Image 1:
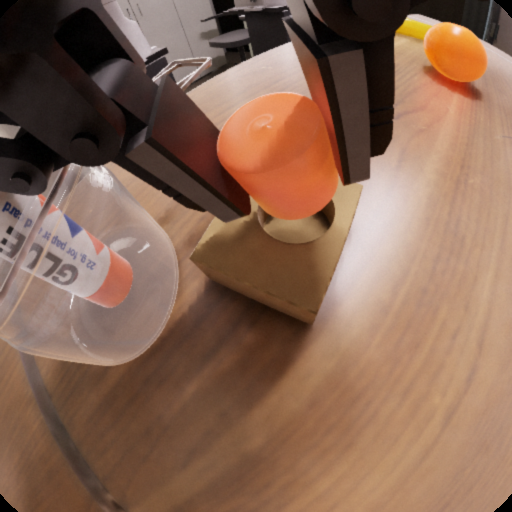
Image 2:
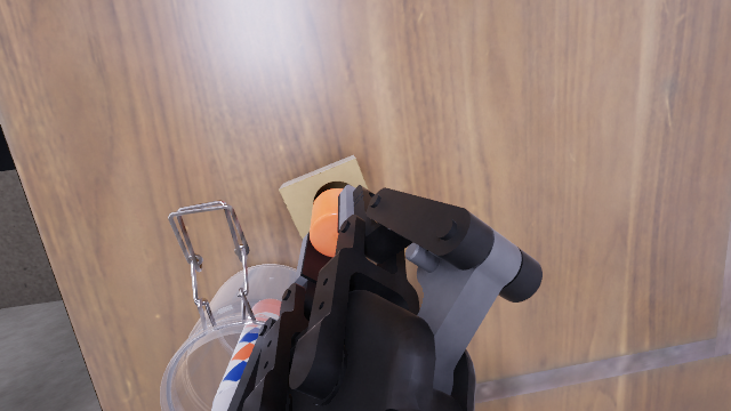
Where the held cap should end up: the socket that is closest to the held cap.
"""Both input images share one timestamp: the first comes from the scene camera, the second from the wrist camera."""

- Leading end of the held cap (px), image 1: (294, 179)
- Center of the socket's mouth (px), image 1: (296, 208)
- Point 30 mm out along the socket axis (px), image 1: (291, 143)
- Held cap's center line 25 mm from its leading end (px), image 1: (264, 125)
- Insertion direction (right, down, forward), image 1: [0.17, 0.42, 0.89]
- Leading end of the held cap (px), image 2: (337, 210)
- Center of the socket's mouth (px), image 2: (337, 204)
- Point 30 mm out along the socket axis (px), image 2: (338, 218)
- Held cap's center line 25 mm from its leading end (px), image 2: (337, 237)
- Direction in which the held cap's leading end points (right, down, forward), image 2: [-0.06, -0.50, 0.87]
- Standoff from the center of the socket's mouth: 15.1 mm
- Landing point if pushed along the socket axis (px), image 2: (337, 204)
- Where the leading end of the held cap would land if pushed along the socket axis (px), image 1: (296, 208)
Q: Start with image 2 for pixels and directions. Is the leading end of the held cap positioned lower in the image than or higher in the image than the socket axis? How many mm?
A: Higher, 0.3 mm
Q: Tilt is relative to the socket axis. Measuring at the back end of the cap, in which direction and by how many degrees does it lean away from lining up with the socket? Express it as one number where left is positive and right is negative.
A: +2°
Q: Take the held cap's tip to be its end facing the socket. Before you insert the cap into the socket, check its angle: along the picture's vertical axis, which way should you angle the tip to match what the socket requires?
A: Down
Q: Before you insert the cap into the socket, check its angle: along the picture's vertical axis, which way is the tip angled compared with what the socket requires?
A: Up
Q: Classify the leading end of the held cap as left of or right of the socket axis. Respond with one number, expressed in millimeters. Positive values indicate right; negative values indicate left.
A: -0.1
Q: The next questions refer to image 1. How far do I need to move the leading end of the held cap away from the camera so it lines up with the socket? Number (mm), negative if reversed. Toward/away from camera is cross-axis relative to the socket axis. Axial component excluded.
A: -0.3
